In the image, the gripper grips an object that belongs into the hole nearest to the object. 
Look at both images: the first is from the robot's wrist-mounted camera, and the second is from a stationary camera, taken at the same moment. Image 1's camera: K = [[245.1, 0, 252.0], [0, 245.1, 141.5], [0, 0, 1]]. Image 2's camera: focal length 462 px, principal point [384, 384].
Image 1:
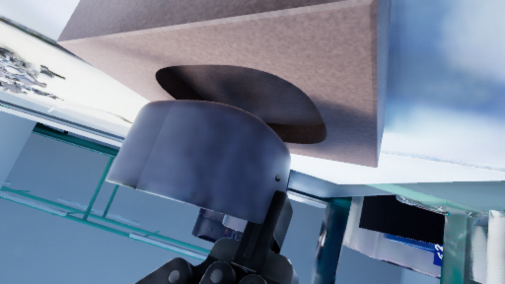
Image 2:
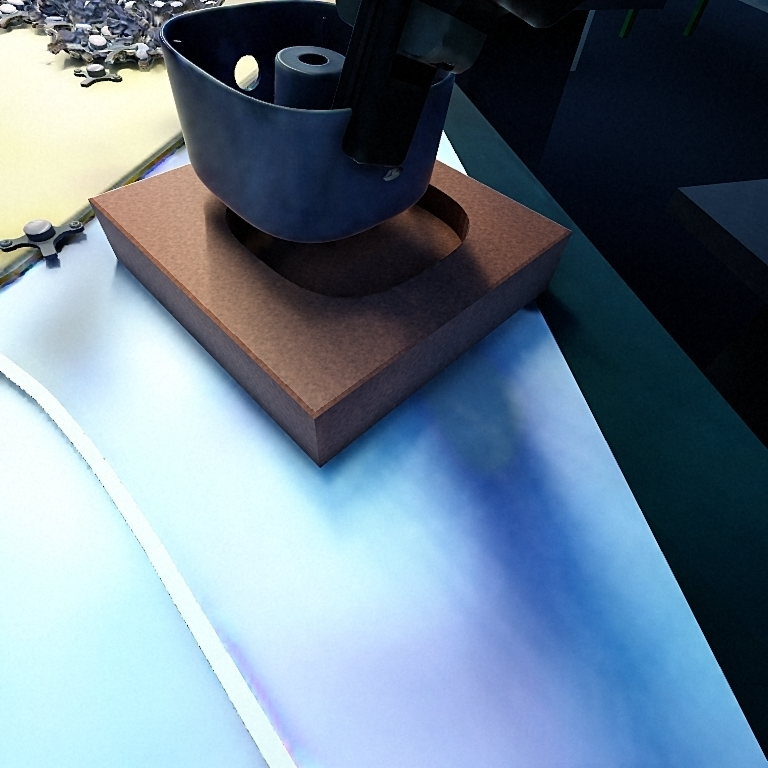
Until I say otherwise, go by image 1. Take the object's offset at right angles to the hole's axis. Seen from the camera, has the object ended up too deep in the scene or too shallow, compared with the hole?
Too deep

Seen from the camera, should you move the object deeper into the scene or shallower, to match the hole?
Shallower

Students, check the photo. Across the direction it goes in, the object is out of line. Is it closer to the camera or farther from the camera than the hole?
Farther

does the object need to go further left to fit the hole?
no

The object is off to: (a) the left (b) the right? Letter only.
a

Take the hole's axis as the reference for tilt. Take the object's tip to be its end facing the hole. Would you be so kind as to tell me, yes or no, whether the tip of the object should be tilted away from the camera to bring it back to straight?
No

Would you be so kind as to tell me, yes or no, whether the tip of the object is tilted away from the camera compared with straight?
Yes
